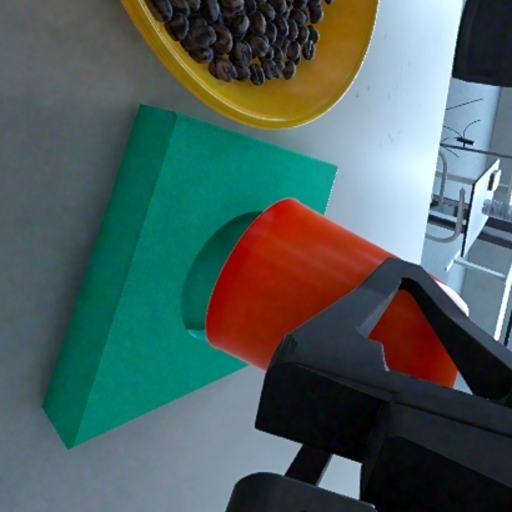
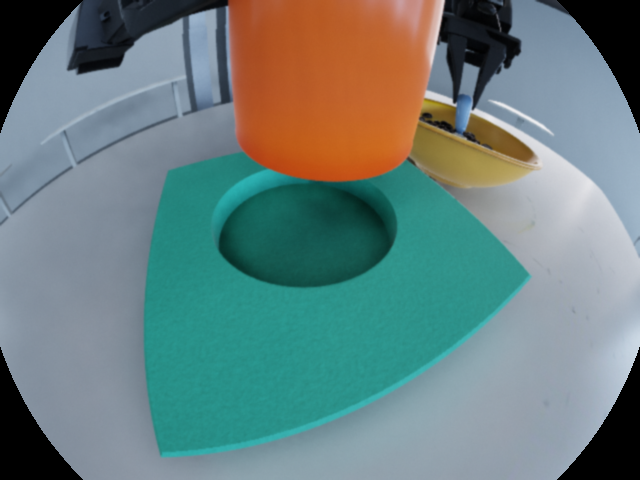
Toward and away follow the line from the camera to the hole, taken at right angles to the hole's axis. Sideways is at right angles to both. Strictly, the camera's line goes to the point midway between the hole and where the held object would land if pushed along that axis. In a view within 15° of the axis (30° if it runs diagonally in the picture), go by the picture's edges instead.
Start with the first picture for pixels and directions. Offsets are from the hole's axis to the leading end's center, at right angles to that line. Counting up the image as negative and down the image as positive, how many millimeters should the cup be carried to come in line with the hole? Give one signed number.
+7 mm

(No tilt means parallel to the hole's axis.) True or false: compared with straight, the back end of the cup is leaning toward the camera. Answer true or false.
false

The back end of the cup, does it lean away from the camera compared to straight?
Yes

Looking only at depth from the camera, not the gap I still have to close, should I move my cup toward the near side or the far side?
Toward the far side.

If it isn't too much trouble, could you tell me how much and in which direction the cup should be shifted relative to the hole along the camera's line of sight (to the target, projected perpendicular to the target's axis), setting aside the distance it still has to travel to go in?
23 mm away from the camera
